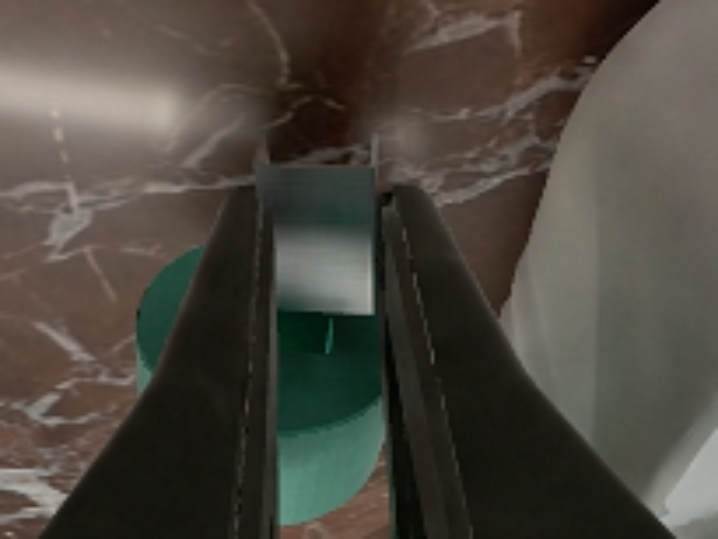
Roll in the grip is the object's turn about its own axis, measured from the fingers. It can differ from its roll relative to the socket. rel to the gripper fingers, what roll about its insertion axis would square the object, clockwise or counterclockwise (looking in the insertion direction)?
counterclockwise
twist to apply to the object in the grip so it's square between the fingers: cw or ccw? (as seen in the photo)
ccw
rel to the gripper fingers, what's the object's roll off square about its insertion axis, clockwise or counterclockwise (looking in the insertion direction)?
clockwise
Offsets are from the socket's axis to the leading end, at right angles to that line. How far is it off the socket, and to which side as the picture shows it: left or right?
6.0 mm to the right
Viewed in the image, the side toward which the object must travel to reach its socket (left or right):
Left
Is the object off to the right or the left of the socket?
It's off to the right.
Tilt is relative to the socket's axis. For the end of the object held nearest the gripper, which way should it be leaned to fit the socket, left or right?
right
